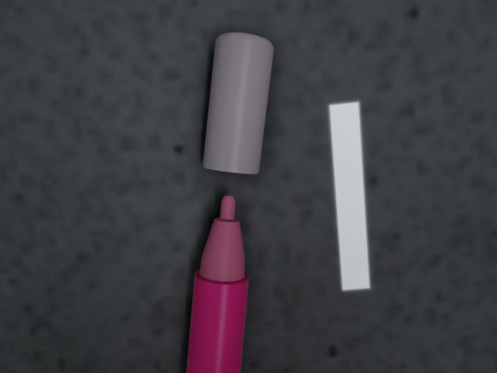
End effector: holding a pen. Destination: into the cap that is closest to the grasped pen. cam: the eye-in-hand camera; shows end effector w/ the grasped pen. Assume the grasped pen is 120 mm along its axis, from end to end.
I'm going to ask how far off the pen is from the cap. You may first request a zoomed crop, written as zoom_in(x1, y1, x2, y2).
zoom_in(130, 140, 300, 310)
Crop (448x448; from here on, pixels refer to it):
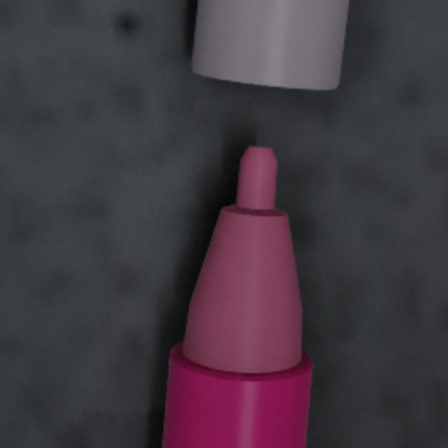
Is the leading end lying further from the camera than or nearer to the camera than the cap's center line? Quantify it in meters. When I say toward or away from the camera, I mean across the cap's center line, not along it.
Can't tell exactly from this view: somewhere between 0.0110 m nearer and 0.0000 m. A closer look or another angle would help.
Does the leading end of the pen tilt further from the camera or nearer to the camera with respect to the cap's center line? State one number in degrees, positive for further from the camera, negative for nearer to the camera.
+5
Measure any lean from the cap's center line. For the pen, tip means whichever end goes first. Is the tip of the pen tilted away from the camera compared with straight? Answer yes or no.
yes
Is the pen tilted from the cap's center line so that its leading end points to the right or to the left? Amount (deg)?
1° left
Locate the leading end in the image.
(260, 147)
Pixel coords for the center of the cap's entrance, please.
(265, 79)
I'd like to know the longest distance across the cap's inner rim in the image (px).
131
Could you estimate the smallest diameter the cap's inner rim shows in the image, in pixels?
10
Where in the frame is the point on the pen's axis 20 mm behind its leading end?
(244, 329)
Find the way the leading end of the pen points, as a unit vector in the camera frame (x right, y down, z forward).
[0.09, -1.00, -0.03]
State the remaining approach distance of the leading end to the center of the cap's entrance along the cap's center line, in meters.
0.0072 m
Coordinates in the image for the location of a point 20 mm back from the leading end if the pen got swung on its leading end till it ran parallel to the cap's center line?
(240, 323)
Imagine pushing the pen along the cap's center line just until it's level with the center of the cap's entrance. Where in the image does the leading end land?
(267, 81)
